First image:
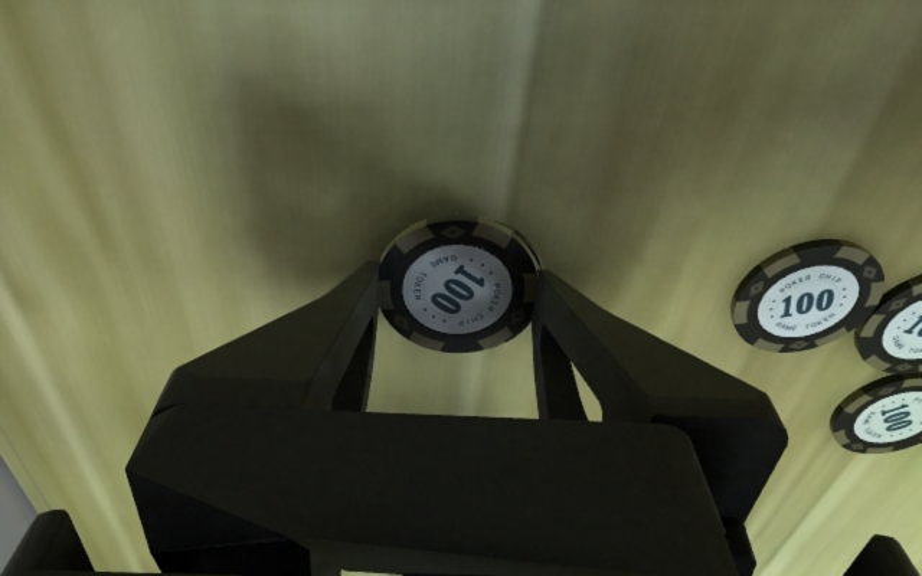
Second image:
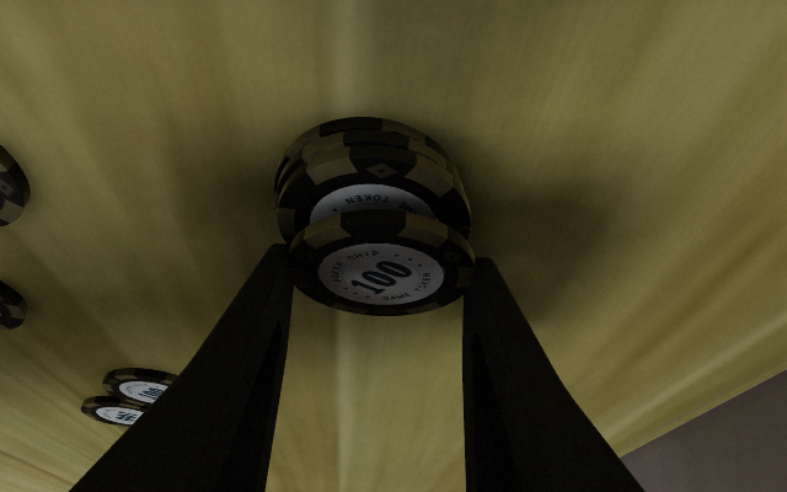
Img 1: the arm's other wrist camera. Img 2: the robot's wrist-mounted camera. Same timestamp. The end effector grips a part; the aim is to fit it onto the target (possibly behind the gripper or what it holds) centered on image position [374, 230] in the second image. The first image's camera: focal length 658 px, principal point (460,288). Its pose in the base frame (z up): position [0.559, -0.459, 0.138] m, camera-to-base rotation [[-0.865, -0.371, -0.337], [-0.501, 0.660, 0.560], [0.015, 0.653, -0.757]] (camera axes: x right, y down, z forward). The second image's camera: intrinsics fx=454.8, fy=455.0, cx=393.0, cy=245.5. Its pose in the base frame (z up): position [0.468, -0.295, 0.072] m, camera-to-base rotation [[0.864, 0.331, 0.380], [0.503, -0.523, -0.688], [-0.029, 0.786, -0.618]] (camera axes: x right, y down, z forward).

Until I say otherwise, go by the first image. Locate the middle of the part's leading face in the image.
(457,284)
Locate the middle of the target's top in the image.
(463,300)
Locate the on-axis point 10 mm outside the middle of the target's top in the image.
(464,326)
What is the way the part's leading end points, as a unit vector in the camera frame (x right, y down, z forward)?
[-0.01, -0.58, 0.81]
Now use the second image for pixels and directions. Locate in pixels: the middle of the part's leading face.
(381,264)
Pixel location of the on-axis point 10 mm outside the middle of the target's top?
(371,270)
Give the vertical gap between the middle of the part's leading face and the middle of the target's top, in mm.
2.9 mm
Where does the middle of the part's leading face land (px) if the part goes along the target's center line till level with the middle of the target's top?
(382,254)
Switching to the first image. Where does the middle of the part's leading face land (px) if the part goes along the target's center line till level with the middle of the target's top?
(457,276)
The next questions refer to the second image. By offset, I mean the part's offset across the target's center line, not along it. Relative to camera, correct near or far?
Near
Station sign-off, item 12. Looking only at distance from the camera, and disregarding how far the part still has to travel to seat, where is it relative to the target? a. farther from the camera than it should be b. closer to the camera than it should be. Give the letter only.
a
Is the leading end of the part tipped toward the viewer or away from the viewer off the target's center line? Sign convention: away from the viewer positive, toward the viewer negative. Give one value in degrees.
-5
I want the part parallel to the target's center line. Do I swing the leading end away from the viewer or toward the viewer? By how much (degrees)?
Away, 5°
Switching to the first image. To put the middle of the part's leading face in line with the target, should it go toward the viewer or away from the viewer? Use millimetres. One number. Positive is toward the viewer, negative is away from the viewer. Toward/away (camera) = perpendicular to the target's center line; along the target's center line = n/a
-8.0
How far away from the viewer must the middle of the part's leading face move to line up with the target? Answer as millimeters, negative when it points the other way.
+8.0
